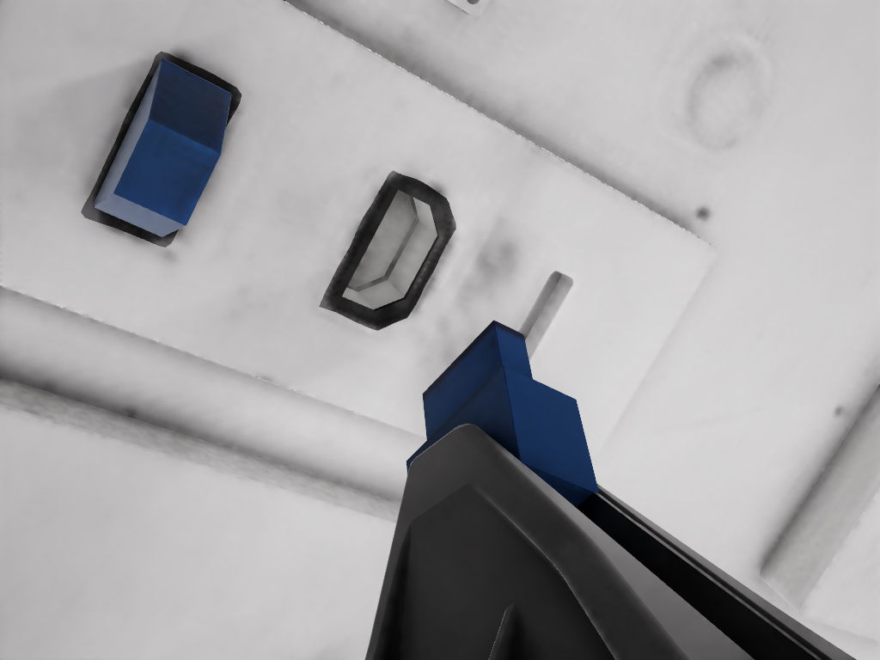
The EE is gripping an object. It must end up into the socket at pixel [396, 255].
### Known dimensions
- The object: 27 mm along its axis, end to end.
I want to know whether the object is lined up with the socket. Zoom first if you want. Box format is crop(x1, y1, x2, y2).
crop(210, 140, 550, 480)
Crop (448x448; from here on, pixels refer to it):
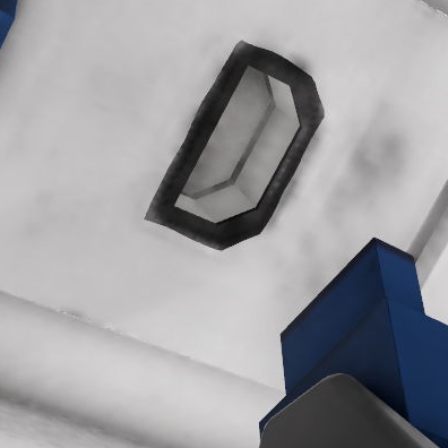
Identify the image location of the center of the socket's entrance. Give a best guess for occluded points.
(245, 152)
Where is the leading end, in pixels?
(355, 301)
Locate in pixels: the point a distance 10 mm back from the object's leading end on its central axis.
(366, 372)
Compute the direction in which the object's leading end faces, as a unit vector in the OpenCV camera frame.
[-0.08, -0.68, 0.73]
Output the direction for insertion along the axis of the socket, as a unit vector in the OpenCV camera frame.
[-0.37, -0.38, 0.85]
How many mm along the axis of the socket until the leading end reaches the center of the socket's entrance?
21 mm
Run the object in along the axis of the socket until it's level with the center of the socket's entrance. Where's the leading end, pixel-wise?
(283, 228)
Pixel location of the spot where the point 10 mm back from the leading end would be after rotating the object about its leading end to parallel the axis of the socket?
(396, 342)
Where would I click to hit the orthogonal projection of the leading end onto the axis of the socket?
(314, 218)
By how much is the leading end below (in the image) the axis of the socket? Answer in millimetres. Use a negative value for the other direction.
10
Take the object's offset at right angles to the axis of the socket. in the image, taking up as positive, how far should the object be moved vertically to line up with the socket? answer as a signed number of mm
+10 mm
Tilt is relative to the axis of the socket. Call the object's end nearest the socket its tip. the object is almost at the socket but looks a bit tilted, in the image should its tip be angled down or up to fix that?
its tip should be angled down.
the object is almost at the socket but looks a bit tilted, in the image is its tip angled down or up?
its tip is angled up.
